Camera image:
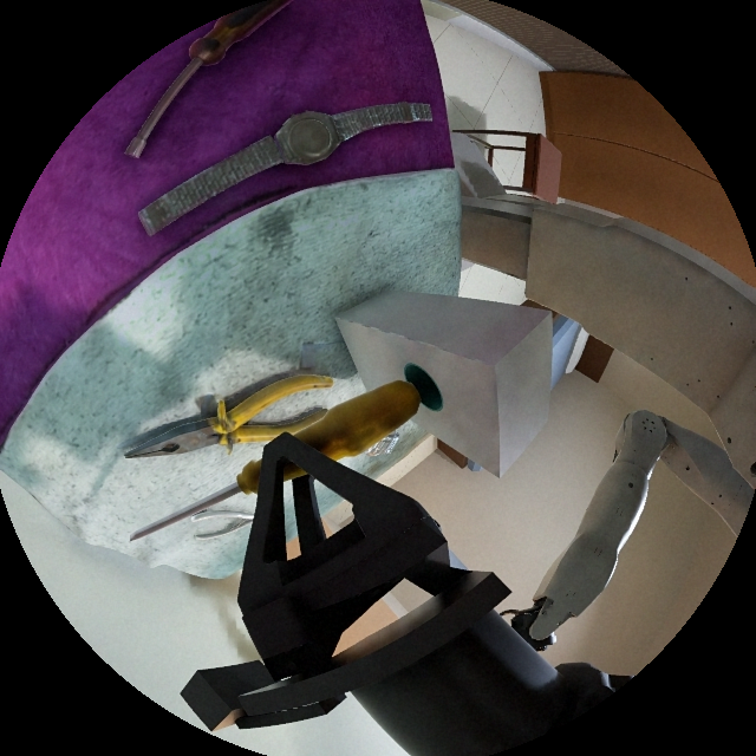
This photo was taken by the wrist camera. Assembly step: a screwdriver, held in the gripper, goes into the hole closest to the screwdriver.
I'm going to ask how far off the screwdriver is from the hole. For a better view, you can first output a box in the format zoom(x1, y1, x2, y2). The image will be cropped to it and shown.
zoom(270, 320, 440, 490)
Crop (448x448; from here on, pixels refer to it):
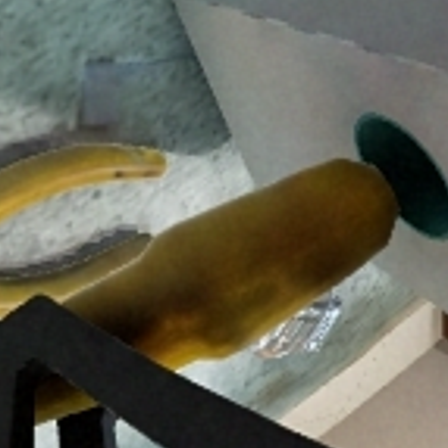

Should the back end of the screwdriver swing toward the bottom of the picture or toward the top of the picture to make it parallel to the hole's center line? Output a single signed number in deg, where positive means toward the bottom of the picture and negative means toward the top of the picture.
6

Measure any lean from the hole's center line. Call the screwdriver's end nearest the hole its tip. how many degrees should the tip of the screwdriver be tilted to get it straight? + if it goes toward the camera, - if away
-11°

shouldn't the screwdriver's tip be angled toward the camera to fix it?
no

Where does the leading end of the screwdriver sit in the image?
[385, 188]

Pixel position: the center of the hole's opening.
[403, 178]

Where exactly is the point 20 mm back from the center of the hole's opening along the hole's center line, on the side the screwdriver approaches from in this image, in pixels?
[321, 238]

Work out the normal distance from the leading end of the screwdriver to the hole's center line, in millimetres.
0.6
